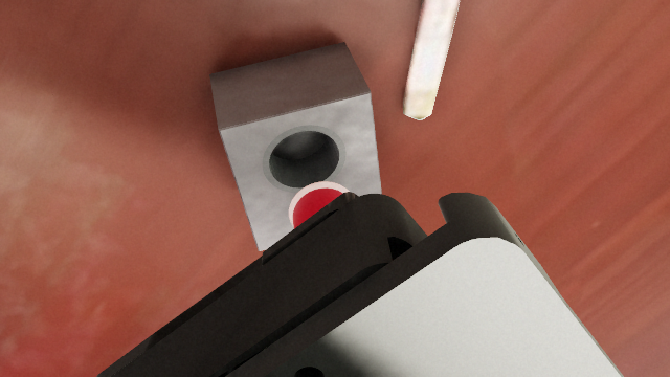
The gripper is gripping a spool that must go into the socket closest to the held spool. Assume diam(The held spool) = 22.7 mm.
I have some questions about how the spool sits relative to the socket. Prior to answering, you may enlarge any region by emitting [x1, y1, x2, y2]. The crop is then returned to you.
[180, 90, 370, 280]
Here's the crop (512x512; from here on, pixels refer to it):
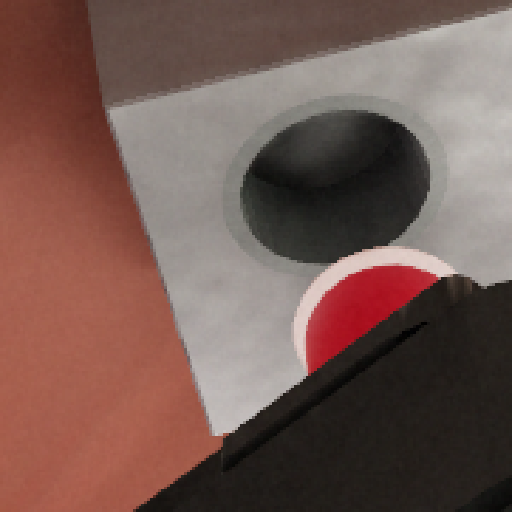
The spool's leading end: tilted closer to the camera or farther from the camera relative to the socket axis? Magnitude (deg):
farther, 9 degrees
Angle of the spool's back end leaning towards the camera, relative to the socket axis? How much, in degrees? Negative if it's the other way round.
+9
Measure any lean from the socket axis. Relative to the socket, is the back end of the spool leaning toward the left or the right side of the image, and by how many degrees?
Toward the left side, 3 degrees
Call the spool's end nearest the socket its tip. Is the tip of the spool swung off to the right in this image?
Yes.
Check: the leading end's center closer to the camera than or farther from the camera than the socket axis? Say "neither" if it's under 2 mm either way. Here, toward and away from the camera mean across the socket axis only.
farther
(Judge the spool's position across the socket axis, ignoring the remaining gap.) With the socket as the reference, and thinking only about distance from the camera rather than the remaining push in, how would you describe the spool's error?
Further from the camera than the target
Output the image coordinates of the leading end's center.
[384, 323]
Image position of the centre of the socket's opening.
[336, 190]
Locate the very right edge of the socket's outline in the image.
[428, 160]
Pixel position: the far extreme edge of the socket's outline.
[359, 258]
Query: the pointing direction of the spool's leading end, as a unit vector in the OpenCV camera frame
[-0.15, -0.53, 0.83]
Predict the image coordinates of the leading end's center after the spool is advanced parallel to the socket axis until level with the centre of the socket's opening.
[354, 230]
